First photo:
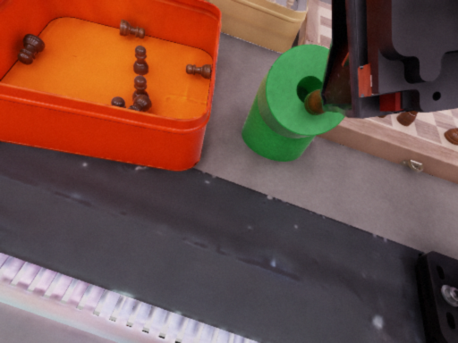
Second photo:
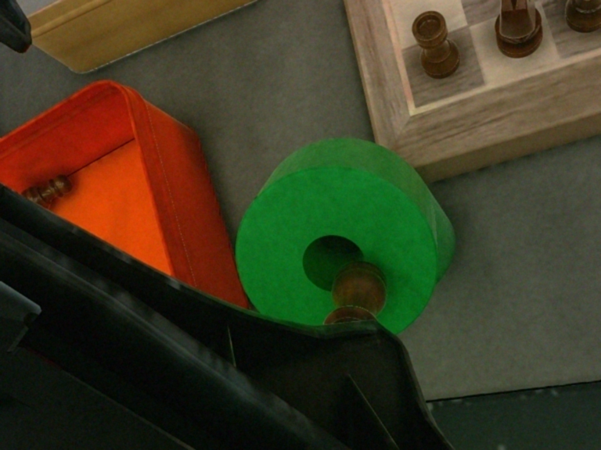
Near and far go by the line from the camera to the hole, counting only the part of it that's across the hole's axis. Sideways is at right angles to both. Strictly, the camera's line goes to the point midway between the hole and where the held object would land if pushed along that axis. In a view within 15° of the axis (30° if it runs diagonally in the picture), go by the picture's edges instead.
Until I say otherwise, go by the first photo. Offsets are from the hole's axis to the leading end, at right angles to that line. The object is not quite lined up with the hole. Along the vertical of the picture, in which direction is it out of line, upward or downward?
Downward
